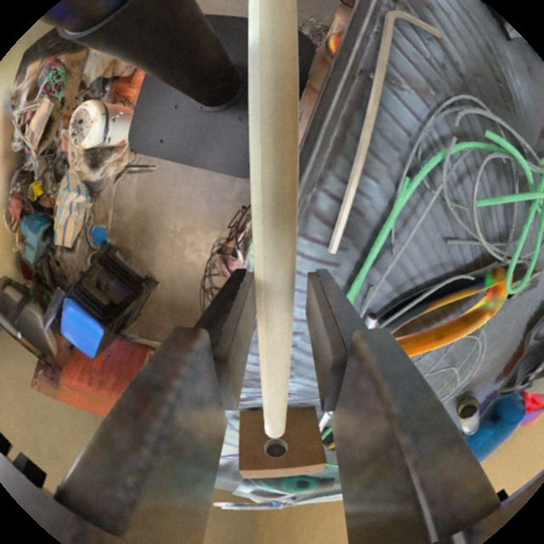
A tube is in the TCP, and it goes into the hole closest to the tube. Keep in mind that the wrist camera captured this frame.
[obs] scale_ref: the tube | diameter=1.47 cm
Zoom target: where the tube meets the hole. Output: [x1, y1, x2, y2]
[230, 360, 340, 470]
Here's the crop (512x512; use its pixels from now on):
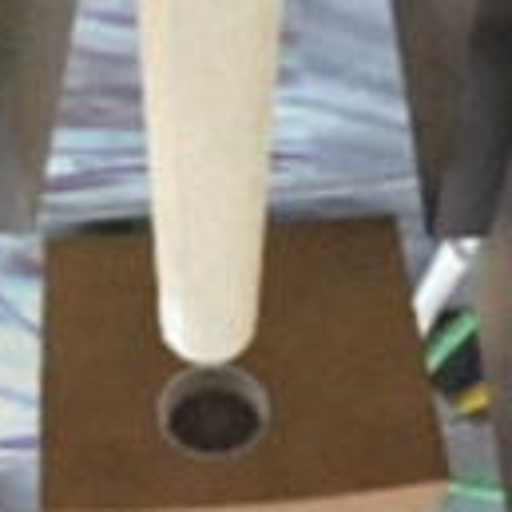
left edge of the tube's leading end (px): (161, 326)
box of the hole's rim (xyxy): [162, 368, 263, 453]
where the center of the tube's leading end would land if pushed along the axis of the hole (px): (212, 434)
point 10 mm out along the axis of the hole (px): (212, 394)
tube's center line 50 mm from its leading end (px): (208, 176)
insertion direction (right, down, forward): [0.03, 0.89, 0.45]
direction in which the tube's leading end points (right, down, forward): [0.01, 0.88, 0.48]
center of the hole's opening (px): (213, 410)
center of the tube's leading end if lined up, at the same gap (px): (208, 294)

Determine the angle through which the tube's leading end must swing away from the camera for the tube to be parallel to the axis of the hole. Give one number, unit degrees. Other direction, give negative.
-2
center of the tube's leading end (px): (208, 325)
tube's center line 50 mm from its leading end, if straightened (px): (201, 166)

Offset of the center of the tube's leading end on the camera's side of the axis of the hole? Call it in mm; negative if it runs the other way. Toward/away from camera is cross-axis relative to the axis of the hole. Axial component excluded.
+5.8

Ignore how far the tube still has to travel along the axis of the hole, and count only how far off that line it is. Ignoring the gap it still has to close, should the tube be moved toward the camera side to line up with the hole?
No

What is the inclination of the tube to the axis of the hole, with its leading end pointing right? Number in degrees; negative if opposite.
-1
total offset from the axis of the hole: 5.8 mm
